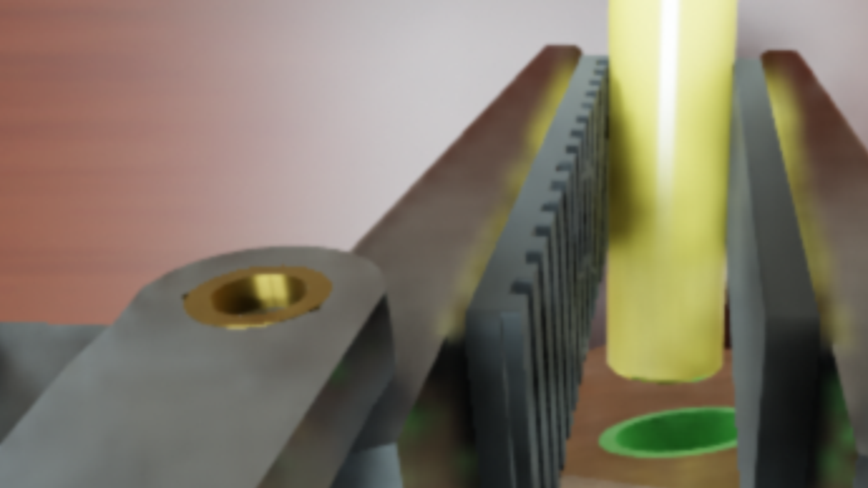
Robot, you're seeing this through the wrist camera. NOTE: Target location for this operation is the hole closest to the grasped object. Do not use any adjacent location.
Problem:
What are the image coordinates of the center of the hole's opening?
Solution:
(685, 430)
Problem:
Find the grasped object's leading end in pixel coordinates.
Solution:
(664, 377)
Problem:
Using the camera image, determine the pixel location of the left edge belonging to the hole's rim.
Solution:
(614, 438)
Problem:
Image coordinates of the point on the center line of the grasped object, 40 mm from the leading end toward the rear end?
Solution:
(672, 30)
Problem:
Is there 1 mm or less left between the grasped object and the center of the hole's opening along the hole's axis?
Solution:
no
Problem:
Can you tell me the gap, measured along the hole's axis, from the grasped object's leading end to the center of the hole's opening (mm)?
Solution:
7 mm
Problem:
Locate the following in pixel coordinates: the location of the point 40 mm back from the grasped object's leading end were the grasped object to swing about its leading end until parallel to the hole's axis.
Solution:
(625, 34)
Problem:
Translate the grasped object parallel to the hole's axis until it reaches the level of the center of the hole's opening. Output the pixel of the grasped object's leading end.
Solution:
(670, 430)
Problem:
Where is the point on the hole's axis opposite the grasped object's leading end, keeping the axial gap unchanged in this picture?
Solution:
(679, 376)
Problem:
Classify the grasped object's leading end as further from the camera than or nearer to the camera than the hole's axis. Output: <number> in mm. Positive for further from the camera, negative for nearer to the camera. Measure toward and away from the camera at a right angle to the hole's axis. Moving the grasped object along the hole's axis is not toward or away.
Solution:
0
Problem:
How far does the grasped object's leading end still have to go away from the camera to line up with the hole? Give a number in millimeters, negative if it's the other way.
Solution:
0
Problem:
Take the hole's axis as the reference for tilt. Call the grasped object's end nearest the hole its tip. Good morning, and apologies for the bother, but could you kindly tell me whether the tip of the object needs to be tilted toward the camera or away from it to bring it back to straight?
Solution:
Toward
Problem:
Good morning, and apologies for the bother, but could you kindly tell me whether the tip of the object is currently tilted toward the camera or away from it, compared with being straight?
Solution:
Away
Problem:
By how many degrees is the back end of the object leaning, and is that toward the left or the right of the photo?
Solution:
8°, toward the right.
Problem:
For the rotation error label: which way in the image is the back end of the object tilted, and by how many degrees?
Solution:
Right, 8°
